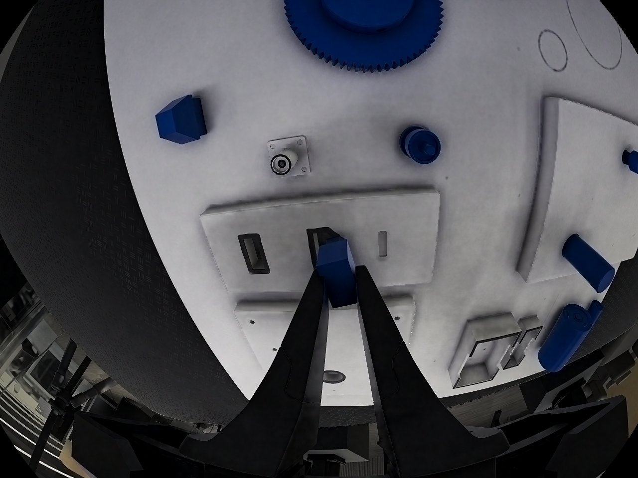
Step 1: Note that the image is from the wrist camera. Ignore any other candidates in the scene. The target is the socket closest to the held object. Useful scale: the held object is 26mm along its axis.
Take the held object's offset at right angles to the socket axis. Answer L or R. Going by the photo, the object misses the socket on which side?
R

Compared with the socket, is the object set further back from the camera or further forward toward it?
Further forward

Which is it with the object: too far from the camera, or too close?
Too close to the camera, 1 mm.

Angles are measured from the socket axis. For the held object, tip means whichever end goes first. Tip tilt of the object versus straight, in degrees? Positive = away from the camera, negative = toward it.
+3.6°

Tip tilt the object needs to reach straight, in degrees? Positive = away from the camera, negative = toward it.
-3.6°
